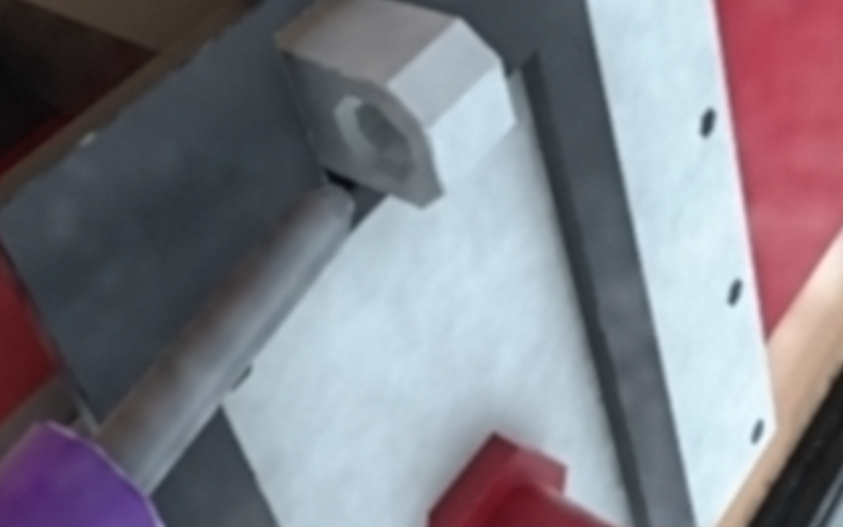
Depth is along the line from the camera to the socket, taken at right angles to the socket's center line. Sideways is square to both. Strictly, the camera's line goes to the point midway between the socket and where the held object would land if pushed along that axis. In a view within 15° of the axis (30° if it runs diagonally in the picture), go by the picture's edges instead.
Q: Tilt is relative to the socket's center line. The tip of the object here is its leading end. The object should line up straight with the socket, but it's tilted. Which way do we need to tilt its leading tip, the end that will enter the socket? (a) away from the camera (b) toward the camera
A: b
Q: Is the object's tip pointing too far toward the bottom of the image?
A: No
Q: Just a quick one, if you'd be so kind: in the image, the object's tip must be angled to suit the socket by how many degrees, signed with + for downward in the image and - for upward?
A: +6°
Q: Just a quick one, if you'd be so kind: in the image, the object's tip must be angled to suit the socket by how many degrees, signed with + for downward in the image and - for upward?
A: +6°
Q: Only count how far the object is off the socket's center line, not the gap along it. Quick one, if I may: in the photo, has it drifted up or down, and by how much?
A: Down, 2 mm
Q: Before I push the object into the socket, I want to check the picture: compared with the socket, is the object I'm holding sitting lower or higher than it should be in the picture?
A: lower
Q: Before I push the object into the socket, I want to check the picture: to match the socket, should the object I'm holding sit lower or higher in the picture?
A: higher
